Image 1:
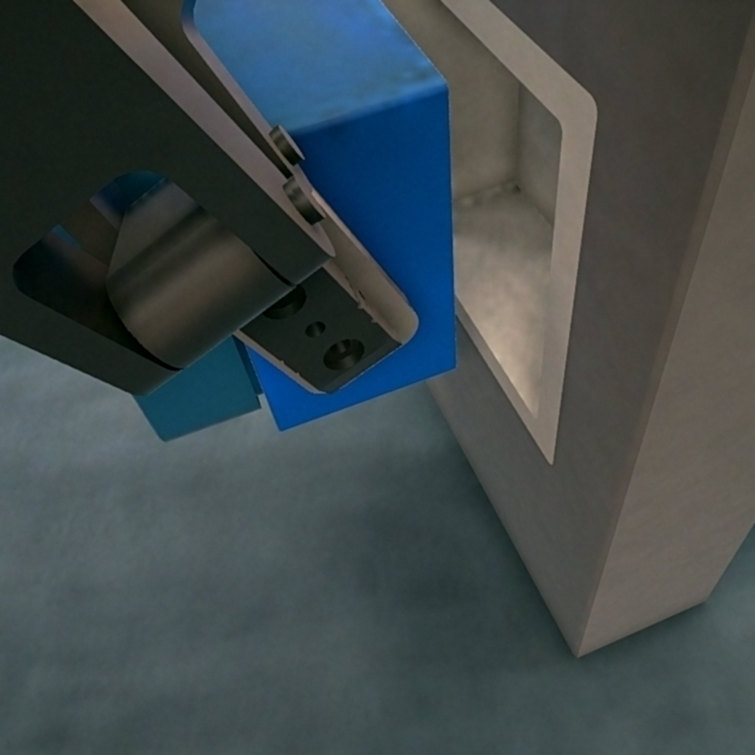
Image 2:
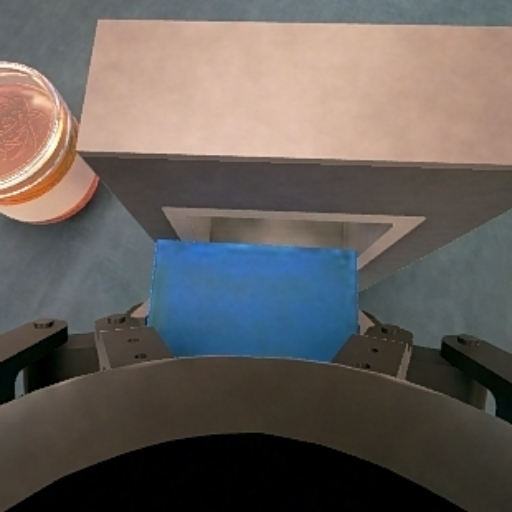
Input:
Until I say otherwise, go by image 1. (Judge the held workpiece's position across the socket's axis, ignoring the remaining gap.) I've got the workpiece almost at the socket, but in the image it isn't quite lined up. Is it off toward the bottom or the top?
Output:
top
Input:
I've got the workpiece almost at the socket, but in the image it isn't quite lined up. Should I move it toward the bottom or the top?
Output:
bottom
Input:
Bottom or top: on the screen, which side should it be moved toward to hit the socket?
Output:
bottom
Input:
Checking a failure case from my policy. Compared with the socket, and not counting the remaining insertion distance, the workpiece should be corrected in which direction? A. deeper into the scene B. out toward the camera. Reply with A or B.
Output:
B
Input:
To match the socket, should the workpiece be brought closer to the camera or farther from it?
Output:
Closer
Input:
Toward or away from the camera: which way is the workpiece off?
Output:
Away from the camera
